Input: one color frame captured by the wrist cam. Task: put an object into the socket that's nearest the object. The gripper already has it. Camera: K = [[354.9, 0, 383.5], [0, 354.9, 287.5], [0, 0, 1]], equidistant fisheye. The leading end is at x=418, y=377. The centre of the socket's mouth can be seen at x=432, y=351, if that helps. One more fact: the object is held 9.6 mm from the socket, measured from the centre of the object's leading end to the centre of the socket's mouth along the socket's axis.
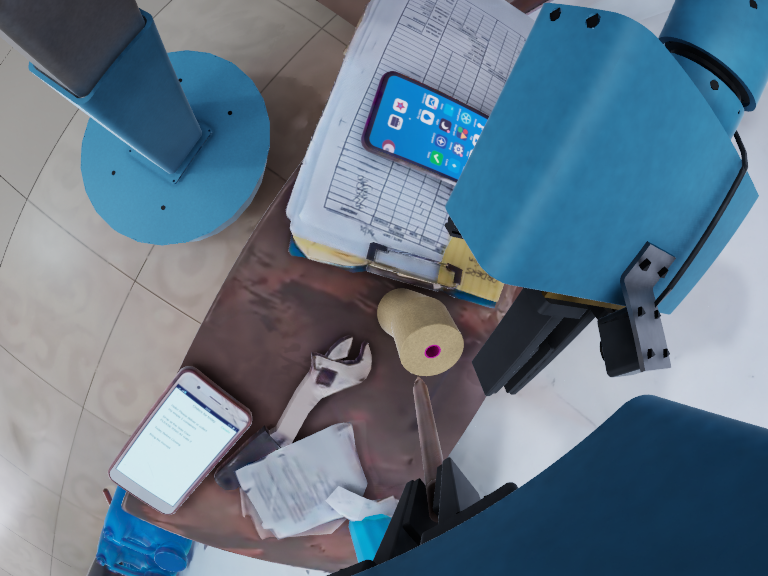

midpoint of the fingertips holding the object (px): x=442, y=489
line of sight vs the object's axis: 24°
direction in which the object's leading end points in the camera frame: [0.02, -0.15, 0.99]
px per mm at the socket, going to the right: 1.3
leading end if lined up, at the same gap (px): x=436, y=359
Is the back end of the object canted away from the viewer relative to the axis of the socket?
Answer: no
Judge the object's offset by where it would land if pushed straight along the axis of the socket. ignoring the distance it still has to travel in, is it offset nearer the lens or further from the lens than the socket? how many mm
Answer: further from the lens, 10.0 mm
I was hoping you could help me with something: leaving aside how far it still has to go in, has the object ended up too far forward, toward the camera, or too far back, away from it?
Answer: back
